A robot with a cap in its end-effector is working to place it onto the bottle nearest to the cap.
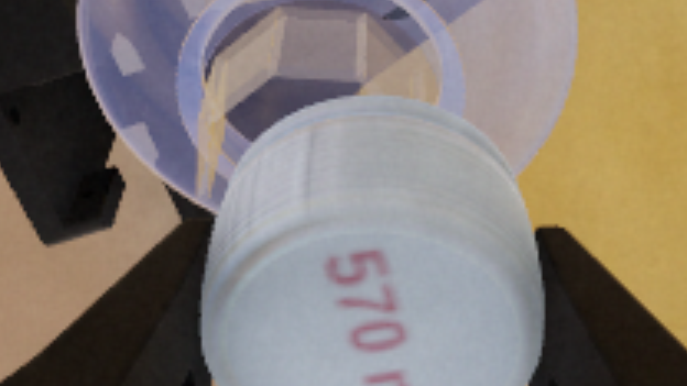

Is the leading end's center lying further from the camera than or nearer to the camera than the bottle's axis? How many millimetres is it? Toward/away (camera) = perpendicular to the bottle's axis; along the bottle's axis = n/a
0 mm
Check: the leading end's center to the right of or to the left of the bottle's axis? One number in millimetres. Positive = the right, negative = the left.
7
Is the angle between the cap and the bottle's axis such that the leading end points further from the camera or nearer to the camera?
nearer
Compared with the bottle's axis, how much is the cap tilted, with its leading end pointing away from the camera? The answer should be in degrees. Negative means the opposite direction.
-4
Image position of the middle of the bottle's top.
[311, 168]
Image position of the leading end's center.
[373, 216]
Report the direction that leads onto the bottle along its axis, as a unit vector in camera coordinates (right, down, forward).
[0.00, -0.39, 0.92]
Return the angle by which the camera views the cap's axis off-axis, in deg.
40°
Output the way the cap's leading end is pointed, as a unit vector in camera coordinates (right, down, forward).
[-0.01, -0.45, 0.90]
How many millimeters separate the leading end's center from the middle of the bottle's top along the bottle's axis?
8 mm
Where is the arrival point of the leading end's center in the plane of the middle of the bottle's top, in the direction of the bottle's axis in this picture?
[374, 174]
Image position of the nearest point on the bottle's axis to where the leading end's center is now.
[306, 209]
